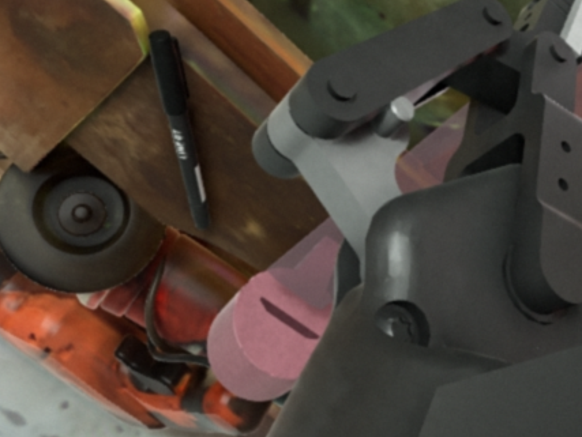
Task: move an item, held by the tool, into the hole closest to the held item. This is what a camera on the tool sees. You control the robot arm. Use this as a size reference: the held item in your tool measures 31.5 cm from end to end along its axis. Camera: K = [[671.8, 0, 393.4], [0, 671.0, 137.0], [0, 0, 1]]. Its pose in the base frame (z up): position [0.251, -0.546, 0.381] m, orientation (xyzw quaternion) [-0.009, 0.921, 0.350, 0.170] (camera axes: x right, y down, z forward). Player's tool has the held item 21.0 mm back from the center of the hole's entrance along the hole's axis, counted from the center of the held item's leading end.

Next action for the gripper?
Tilt the item's back end 3° left and 2° up in the image, pivoting on its leading end. Move the item 6.8 mm right and 7.6 mm down in the image. Then push it straight in.
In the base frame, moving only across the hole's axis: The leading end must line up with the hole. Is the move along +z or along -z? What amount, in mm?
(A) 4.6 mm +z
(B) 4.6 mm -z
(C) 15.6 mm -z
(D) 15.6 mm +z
A
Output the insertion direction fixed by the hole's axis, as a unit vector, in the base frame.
[0.60, 0.80, 0.00]
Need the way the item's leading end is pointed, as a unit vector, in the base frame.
[0.66, 0.75, -0.01]
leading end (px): (293, 290)
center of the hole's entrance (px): (288, 320)
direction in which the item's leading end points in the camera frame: [-0.54, 0.47, 0.70]
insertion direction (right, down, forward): [-0.49, 0.52, 0.70]
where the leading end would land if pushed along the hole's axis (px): (278, 304)
